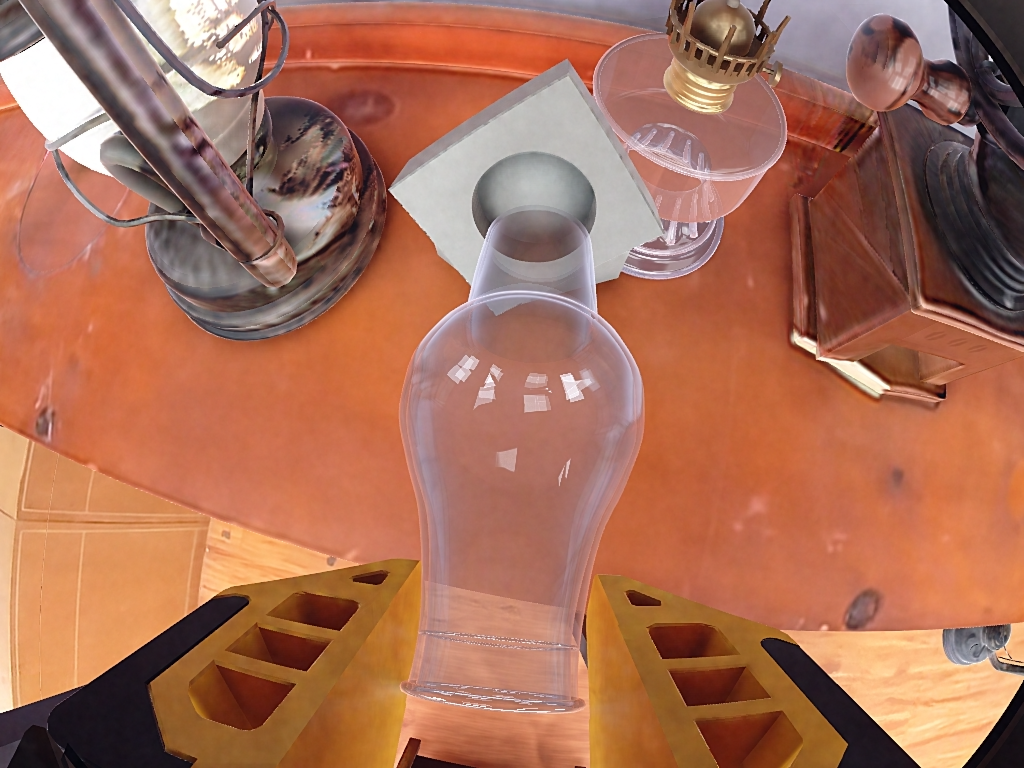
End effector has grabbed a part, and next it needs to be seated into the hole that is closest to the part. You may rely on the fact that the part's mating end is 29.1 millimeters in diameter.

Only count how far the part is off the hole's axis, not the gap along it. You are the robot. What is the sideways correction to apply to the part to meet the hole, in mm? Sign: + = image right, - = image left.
-2.0 mm
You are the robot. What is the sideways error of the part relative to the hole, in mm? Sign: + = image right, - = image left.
+2.0 mm
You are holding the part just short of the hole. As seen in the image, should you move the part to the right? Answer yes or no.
No
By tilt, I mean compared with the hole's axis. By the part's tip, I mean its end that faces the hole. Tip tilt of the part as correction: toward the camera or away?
As correction, the tip should be tilted 14.2° away from the camera.
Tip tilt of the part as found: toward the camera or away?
As found, the tip is tilted 14.2° toward the camera.
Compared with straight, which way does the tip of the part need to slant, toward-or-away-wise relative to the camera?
Away from the camera
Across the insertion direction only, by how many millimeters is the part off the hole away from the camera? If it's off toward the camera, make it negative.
+6.7 mm
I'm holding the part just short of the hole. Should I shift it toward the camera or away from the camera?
I should shift it toward the camera.
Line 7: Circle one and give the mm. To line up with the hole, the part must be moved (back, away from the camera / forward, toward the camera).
Forward, toward the camera, 6.7 mm
